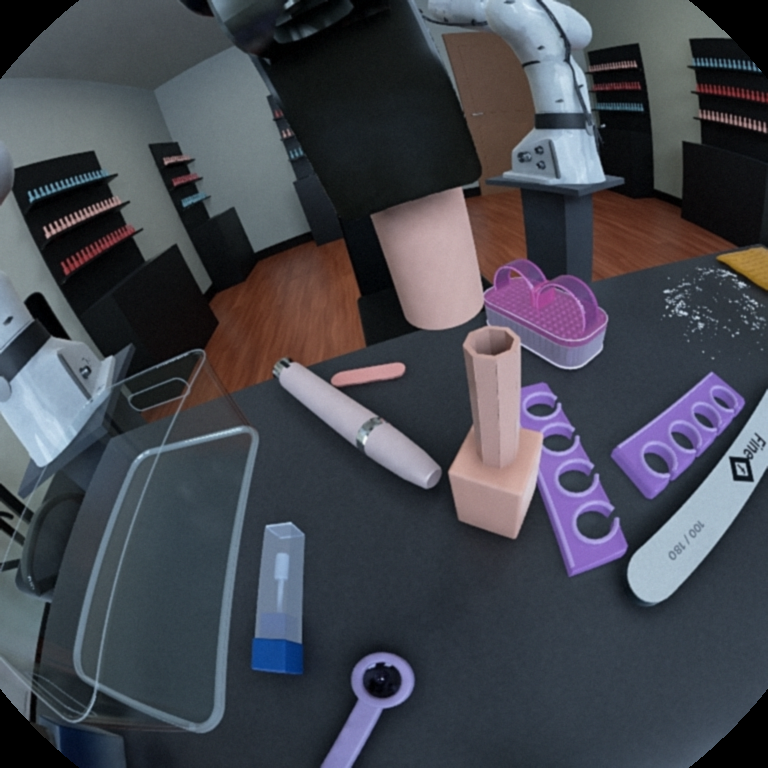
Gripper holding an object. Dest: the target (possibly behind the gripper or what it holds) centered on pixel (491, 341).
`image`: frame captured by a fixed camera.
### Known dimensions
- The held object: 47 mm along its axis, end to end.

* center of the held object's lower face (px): (443, 303)
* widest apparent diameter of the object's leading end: 81 px
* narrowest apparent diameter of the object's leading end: 46 px
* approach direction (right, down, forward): [0.26, 0.73, 0.63]
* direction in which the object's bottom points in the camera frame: [0.30, 0.65, 0.69]
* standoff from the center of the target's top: 11.3 mm
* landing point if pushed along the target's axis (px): (451, 344)
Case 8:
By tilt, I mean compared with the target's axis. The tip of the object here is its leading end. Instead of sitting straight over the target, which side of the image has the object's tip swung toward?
Right
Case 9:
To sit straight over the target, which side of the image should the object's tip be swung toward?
Left
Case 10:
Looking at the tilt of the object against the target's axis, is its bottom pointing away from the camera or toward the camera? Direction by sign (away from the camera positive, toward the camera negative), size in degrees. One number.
6
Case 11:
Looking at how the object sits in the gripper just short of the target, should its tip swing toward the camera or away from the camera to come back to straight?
Its tip should swing 6° toward the camera.
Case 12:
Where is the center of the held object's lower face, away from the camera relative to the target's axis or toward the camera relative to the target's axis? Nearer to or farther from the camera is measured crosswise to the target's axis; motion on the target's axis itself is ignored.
away
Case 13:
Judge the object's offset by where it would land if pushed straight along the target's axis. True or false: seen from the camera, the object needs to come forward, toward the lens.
True
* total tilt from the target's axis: 6°
